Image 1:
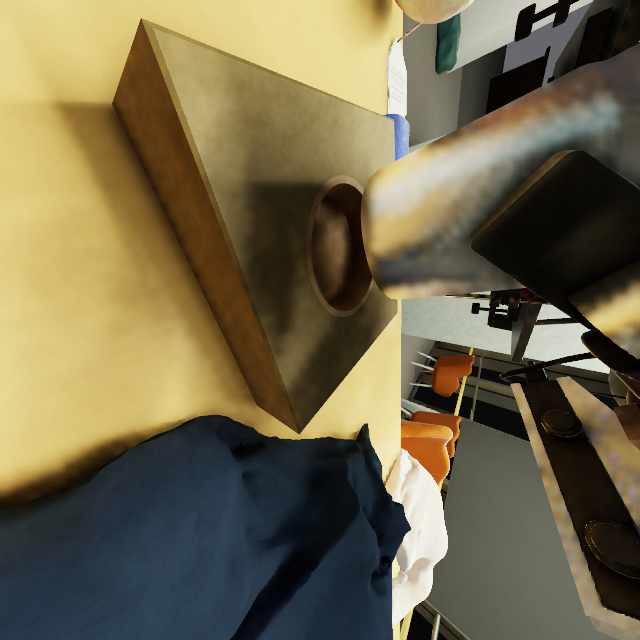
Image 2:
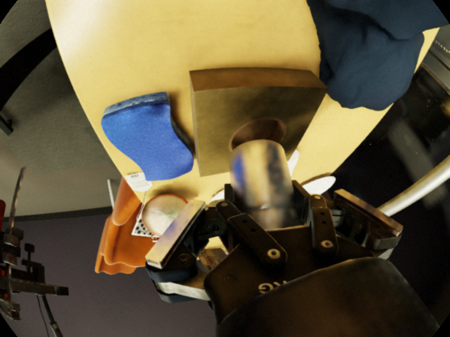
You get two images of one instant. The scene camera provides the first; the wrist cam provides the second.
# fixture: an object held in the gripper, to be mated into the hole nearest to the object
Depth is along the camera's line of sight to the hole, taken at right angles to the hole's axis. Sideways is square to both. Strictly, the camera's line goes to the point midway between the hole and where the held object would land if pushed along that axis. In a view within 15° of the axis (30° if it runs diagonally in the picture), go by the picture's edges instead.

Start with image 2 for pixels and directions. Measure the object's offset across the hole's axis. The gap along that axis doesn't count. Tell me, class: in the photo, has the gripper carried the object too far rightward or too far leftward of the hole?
It has carried it too far leftward.

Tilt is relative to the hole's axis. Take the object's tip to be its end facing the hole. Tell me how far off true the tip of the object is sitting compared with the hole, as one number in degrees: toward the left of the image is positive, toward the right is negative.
-11.7°

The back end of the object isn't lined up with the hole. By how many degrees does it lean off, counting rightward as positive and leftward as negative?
-11.7°

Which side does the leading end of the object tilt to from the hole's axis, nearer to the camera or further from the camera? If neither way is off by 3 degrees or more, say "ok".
nearer

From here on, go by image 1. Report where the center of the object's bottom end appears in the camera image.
(380, 242)

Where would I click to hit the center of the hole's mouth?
(350, 252)

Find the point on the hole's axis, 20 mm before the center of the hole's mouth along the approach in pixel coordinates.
(392, 250)

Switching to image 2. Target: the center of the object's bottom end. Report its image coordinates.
(255, 151)

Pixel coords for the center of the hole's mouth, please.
(258, 139)

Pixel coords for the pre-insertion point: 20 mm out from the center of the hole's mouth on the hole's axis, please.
(265, 155)

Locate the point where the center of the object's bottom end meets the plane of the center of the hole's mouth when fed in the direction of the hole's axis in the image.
(251, 141)

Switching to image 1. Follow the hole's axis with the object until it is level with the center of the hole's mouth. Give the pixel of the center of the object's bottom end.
(357, 244)
